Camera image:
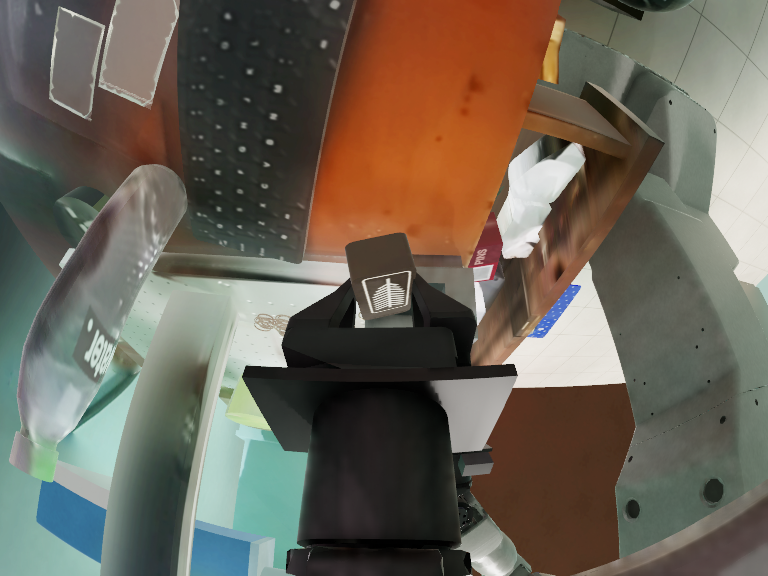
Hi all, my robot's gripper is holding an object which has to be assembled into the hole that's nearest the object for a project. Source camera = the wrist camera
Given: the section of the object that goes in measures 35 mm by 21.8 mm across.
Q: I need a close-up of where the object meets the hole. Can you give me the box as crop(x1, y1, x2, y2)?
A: crop(260, 190, 460, 390)
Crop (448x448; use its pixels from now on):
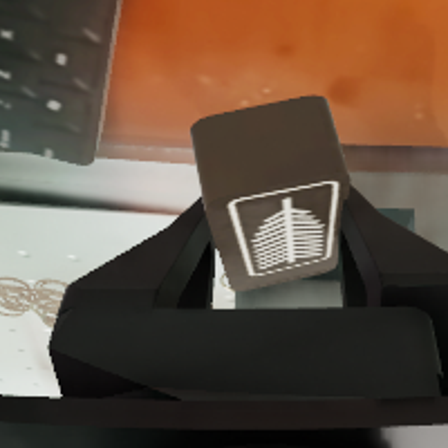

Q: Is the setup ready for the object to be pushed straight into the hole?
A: No. Turn the object 14° clockwise, as seen from its tail end. Shift the object 26.4 mm right and 5.3 mm to the far side. Then push it straight in.

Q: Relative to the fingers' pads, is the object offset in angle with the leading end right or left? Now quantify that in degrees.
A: right, 1°

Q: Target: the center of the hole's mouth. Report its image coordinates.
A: (357,244)

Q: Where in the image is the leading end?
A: (277,251)

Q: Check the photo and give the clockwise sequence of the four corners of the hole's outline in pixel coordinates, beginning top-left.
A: (299,206), (414,208), (417,282), (298,280)

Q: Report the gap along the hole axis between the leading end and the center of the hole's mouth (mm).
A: 1.8 mm

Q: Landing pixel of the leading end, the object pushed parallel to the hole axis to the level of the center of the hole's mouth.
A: (277,253)

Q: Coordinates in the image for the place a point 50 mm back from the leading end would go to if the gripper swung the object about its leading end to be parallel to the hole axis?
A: (272,190)
